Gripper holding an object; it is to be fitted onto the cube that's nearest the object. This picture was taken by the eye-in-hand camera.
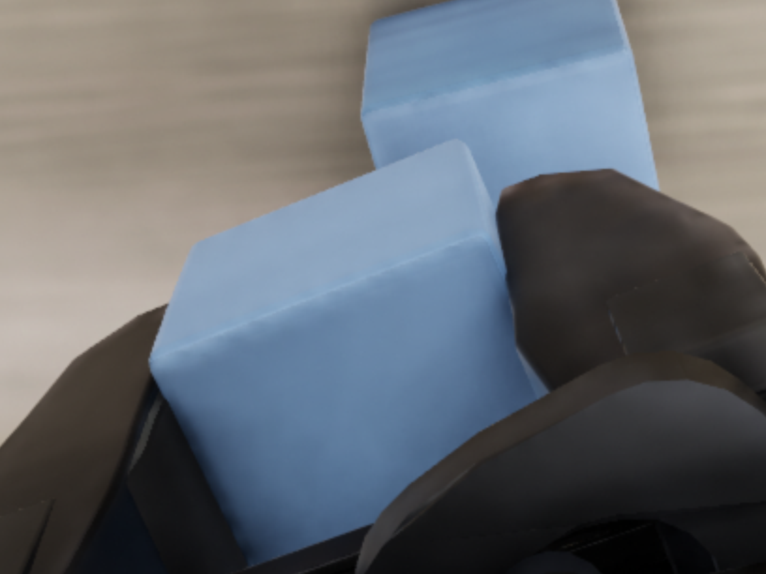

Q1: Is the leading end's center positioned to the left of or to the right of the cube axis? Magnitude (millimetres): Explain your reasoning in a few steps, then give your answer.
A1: Leading end at [379, 316], cube at [521, 197]
Gap along the axis ≈ 19.4 mm
Pushed straight on, it lands at [382, 220]
Its miss has a component of 139.3 px to the left
Scale that way ≈ 9.12 px/mm
Offset = 139.3 / 9.12 = 15.3 mm
So: Left, 15.3 mm

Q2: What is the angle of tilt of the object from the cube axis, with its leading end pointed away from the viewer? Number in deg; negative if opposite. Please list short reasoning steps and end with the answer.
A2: If it were straight, the object would be seen about 33° from end-on
It's seen about 23° from end-on
Its tail end leans 33 - 23 = 10° toward the viewer, so its leading end points away from the viewer
So: 10

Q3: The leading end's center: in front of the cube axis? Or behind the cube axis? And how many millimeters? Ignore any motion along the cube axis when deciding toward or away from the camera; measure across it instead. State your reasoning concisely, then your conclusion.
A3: Leading end at [379, 316], cube at [521, 197]
Gap along the axis ≈ 19.4 mm
Pushed straight on, it lands at [382, 220]
Its miss has a component of 15.9 px away from the viewer
Scale that way ≈ 7.95 px/mm
Offset = 15.9 / 7.95 = 2.0 mm
So: Behind, 2.0 mm

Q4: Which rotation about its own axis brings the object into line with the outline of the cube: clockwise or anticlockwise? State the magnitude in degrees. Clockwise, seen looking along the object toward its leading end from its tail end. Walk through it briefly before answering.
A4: Across its leading end, its midline runs from [244, 369] to [518, 262]
Matched to the cube, that would run from [236, 349] to [526, 283]
So it's rolled about 9° anticlockwise
So: Clockwise, 9°

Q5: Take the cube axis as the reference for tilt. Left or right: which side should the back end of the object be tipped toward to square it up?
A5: Left

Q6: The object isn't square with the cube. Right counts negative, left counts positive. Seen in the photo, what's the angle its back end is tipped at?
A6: -2°

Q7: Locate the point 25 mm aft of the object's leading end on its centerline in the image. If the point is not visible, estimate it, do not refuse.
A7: [378, 435]

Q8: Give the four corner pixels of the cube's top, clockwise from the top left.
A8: [356, 110], [632, 48], [680, 282], [421, 332]

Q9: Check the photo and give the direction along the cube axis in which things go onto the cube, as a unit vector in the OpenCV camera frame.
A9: [0.08, -0.40, 0.91]

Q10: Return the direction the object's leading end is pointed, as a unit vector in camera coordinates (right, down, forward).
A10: [0.07, -0.23, 0.97]

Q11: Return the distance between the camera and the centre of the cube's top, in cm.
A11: 15.8 cm

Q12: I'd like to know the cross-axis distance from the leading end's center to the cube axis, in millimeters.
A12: 15.4 mm
